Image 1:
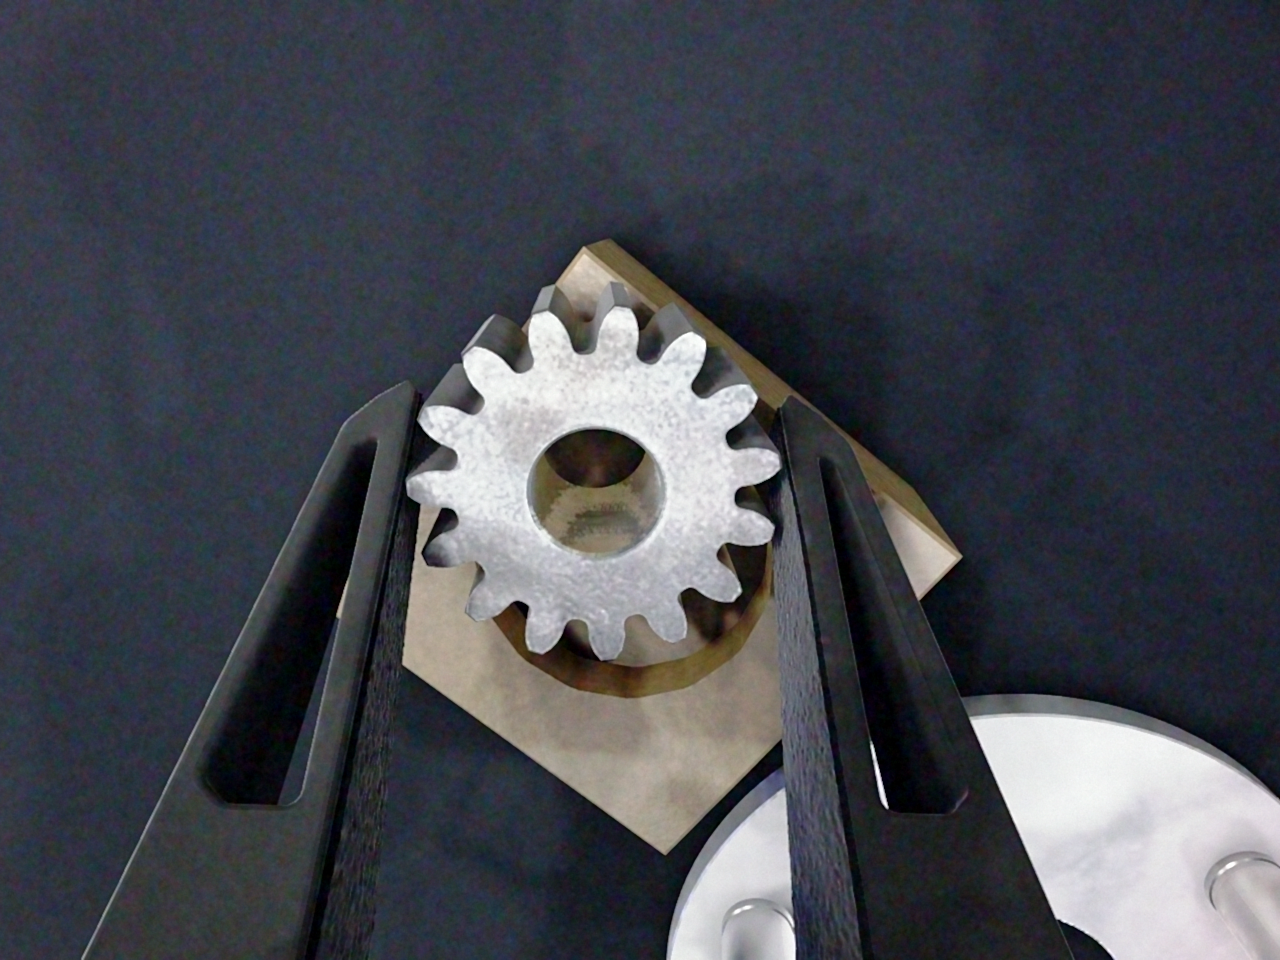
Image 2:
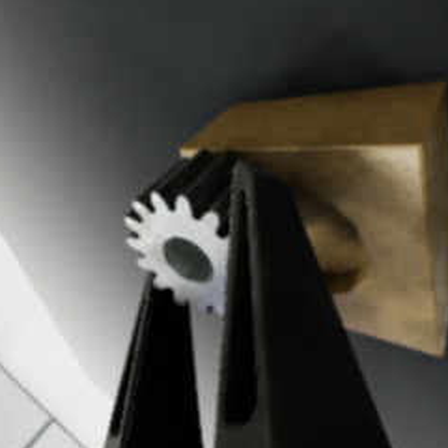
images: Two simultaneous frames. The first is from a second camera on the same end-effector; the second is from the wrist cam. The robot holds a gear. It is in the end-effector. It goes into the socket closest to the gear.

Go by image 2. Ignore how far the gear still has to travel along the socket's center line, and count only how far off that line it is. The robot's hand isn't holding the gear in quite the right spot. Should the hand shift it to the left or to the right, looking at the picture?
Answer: It should shift it to the right.
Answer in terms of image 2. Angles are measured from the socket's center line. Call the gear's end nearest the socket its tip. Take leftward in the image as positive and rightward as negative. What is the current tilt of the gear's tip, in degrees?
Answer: 2°
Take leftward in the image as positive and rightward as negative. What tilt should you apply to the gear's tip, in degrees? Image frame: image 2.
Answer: -2°
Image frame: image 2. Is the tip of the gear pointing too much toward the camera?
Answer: No
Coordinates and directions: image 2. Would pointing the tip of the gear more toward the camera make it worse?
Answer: No
